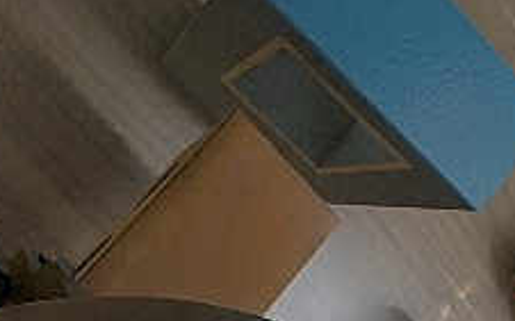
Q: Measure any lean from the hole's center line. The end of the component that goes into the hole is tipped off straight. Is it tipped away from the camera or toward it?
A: away
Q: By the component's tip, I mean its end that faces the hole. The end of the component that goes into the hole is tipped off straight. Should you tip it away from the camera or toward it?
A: toward
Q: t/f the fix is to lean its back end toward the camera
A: false
